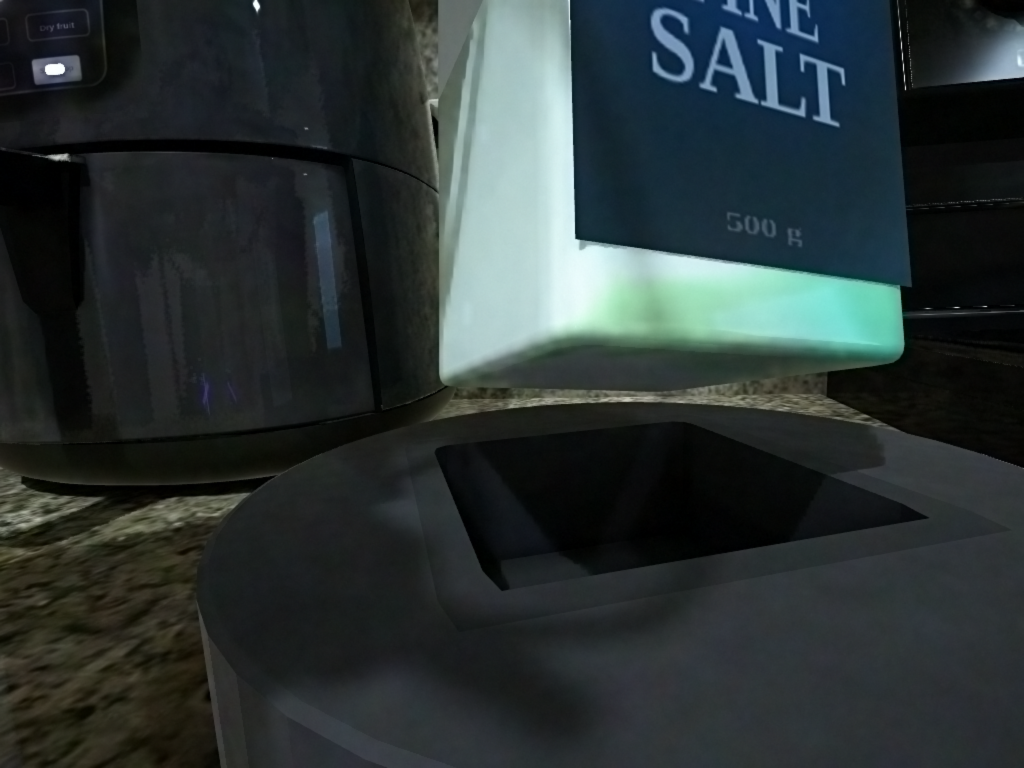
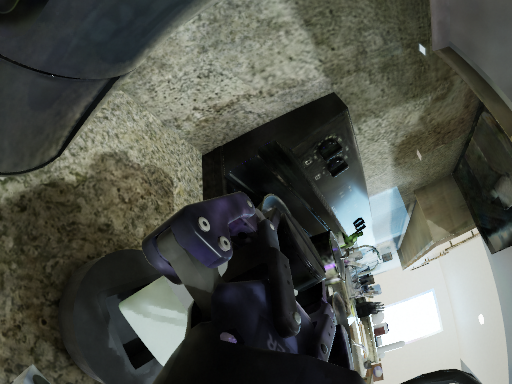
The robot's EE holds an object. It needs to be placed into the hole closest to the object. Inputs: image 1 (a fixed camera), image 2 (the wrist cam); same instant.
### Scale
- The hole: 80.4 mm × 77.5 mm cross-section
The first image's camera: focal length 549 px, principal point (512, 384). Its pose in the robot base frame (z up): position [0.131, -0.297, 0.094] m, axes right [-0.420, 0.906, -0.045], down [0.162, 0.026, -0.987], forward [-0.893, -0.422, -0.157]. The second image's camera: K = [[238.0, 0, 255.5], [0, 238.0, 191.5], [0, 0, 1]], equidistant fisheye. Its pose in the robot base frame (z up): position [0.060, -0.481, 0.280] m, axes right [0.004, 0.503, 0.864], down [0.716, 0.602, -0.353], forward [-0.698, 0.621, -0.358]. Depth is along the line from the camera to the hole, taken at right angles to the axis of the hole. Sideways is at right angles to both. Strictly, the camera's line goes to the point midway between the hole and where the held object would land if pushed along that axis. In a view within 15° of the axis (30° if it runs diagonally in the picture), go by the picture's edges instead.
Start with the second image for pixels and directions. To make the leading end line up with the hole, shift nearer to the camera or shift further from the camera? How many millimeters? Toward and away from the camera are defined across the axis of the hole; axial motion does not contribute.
2.8 mm nearer

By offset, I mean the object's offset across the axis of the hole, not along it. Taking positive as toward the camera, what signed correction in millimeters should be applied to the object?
+2.8 mm

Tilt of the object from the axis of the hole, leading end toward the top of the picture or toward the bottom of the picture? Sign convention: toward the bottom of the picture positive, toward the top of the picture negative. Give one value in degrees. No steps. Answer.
15

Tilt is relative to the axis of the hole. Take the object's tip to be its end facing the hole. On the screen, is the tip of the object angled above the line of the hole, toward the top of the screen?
No

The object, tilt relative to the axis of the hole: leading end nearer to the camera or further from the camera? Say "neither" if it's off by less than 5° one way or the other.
neither

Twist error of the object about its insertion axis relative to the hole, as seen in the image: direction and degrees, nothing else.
counterclockwise 8°

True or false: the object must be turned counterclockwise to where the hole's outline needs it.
False

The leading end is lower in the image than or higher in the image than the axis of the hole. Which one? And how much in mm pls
2.4 mm higher

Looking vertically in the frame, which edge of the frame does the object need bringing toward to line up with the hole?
The bottom edge
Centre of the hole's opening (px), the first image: (623, 473)
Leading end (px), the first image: (634, 376)
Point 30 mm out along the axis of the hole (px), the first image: (621, 339)
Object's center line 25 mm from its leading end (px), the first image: (631, 266)
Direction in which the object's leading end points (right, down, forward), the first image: [0.01, 1.00, -0.09]
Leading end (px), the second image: (159, 320)
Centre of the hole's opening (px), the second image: (145, 323)
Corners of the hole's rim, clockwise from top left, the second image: (103, 298), (157, 279), (181, 340), (134, 370)
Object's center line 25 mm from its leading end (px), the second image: (174, 314)
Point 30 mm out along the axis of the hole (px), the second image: (163, 323)
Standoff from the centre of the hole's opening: 21.4 mm
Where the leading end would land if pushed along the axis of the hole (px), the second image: (147, 320)
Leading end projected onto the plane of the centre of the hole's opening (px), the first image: (635, 469)

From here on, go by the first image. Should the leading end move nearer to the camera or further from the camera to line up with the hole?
Nearer
